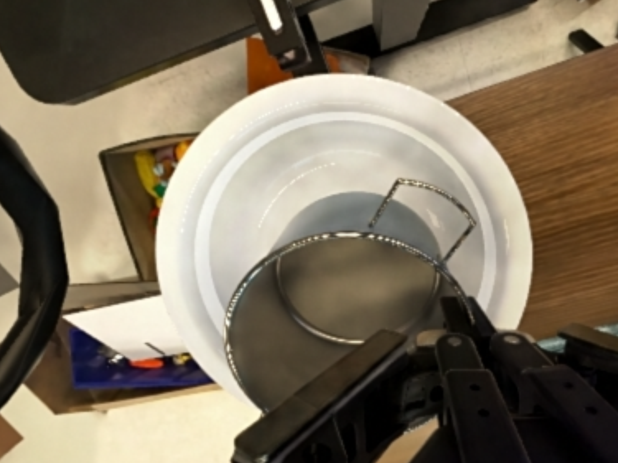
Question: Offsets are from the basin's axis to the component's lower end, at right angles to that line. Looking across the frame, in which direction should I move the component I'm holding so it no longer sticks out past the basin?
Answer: To the left.
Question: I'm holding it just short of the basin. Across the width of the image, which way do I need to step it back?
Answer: To the left.
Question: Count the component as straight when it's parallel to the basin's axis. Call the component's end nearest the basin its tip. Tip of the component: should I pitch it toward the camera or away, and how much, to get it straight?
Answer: Away, 6.2°
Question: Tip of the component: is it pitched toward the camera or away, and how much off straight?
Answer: Toward, 6.2°
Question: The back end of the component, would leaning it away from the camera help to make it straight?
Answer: No
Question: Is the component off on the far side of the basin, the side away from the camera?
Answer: No
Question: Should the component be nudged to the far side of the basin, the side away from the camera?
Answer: Yes
